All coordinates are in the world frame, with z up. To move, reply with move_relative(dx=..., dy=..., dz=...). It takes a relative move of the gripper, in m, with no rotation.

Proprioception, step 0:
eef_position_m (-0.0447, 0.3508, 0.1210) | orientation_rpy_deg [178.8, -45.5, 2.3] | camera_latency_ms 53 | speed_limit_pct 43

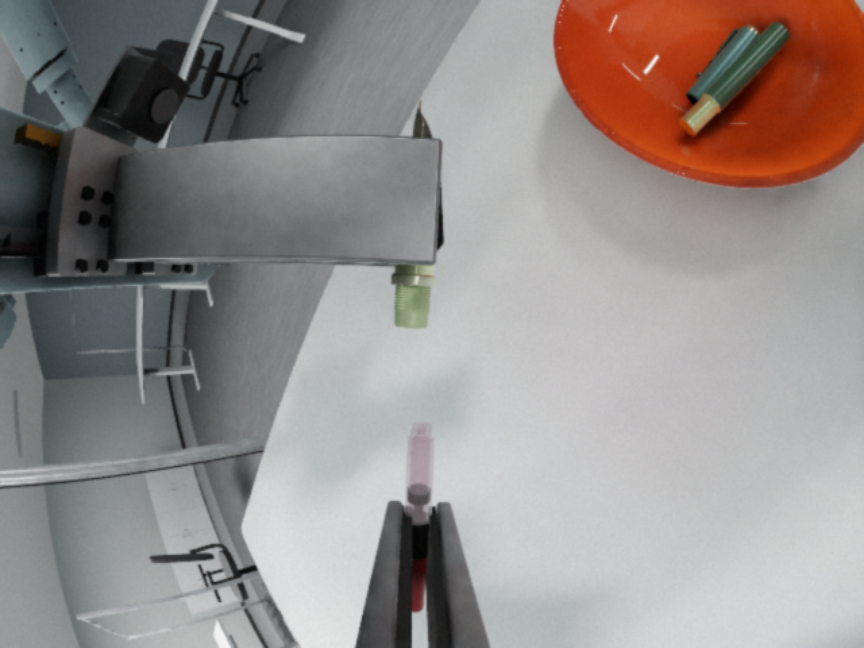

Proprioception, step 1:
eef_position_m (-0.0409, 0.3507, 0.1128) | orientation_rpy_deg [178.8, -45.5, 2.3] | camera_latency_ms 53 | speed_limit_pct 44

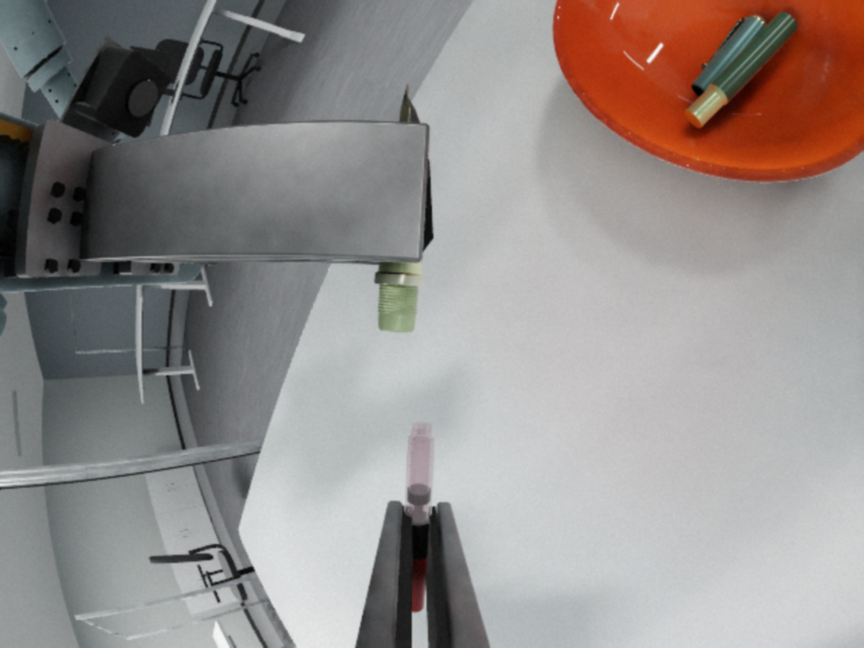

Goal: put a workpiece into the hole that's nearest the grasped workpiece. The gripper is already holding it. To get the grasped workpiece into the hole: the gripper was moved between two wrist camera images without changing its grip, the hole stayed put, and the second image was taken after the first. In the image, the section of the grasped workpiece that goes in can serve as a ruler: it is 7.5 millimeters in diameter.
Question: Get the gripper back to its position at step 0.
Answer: move_relative(dx=-0.0038, dy=0.0001, dz=0.0082)
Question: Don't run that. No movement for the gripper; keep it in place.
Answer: move_relative(dx=0.0000, dy=0.0000, dz=0.0000)
